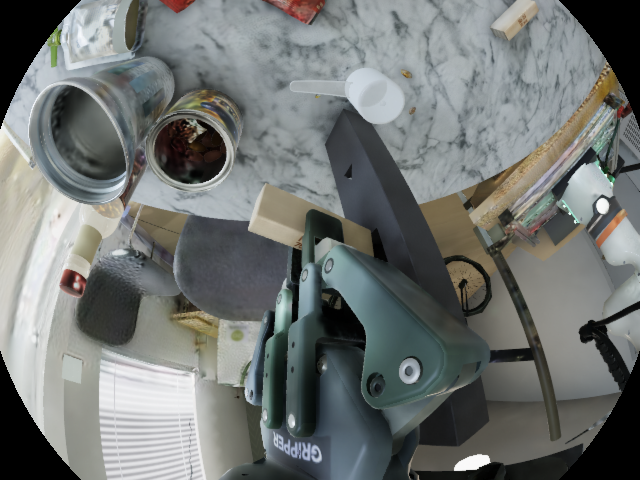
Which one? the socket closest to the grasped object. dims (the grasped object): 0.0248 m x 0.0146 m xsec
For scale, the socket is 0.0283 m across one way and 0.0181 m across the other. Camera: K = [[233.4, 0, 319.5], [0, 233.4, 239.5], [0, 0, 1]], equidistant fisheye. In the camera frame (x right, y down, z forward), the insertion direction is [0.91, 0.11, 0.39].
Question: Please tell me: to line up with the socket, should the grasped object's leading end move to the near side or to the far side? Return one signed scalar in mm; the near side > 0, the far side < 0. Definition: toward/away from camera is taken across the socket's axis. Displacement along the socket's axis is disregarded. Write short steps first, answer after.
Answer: Leading end at (365, 250), socket at (374, 253)
Gap along the axis ≈ 4.4 mm
Pushed straight in, it lands at (371, 251)
Its miss has a component of 3.9 px to the far side
Scale that way ≈ 0.89 px/mm
Offset = 3.9 / 0.89 = 4.4 mm
So: 4.4

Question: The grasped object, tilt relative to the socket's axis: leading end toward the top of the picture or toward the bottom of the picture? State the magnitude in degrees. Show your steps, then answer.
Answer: Leading end at (365, 250)
50 mm back along its center line: (297, 222)
If it were straight, that would be at (291, 242)
The difference has a component of 20.2 px toward the top of the picture
At about 1.78 px/mm, that's 20.2 / 1.78 = 11.3 mm
Its back end leans asin(11.3 / 50) = 13° that way, so its leading end points toward the bottom of the picture
So: down, 13 degrees

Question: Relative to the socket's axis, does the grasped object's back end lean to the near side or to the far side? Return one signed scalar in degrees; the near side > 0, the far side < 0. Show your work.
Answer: If it were straight, the grasped object would be seen about 56° from end-on
It's seen about 55° from end-on
Its back end leans 56 - 55 = 1° to the near side, so its leading end points to the far side
So: 1

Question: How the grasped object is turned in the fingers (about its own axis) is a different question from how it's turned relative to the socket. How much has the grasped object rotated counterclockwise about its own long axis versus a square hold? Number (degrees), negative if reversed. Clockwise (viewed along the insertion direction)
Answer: -4
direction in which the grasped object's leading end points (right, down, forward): [0.85, 0.34, 0.40]
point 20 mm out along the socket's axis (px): (348, 250)
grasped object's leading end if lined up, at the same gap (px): (369, 252)
